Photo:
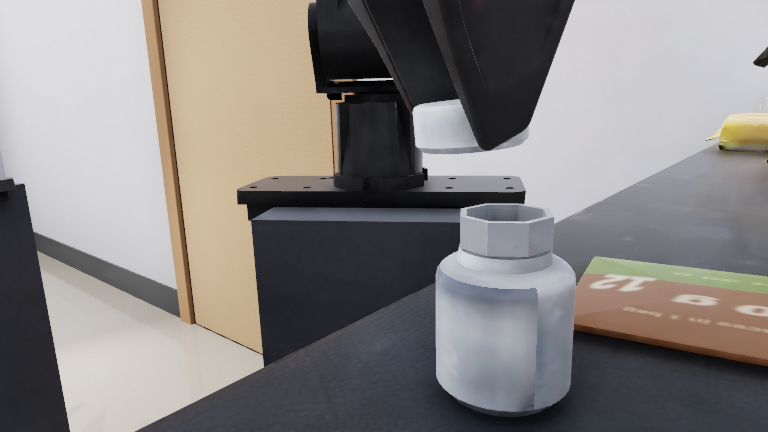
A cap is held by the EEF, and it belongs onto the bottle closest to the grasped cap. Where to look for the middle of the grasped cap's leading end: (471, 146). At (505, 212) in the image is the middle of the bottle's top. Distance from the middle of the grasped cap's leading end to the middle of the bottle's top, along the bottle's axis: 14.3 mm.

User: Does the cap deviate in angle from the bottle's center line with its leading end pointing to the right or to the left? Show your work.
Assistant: Leading end at (471, 146)
10 mm back along its center line: (469, 104)
If it were straight, that would be at (472, 104)
The difference has a component of 3.2 px to the left
At about 4.24 px/mm, that's 3.2 / 4.24 = 0.8 mm
Its upper end leans asin(0.8 / 10) = 5° that way, so its leading end points to the right
=> Right

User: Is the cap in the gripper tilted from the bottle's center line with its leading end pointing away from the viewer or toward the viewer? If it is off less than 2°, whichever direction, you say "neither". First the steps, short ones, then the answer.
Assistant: If it were straight, the cap would be seen about 84° from end-on
It's seen about 83° from end-on
Its upper end leans 84 - 83 = 1° toward the viewer, so its leading end points away from the viewer
=> neither

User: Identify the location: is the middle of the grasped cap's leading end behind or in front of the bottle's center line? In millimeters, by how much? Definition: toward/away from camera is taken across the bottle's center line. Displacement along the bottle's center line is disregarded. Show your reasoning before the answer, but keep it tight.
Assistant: Leading end at (471, 146), bottle at (505, 212)
Gap along the axis ≈ 14.3 mm
Pushed straight on, it lands at (471, 204)
Its miss has a component of 7.8 px away from the viewer
Scale that way ≈ 0.88 px/mm
Offset = 7.8 / 0.88 = 8.9 mm
=> 8.9 mm behind

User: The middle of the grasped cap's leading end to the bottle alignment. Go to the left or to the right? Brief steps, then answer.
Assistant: Leading end at (471, 146), bottle at (505, 212)
Gap along the axis ≈ 14.3 mm
Pushed straight on, it lands at (471, 204)
Its miss has a component of 33.9 px to the left
Scale that way ≈ 4.25 px/mm
Offset = 33.9 / 4.25 = 8.0 mm
=> Right
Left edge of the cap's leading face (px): (416, 151)
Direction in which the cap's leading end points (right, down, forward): [0.11, 0.97, 0.23]
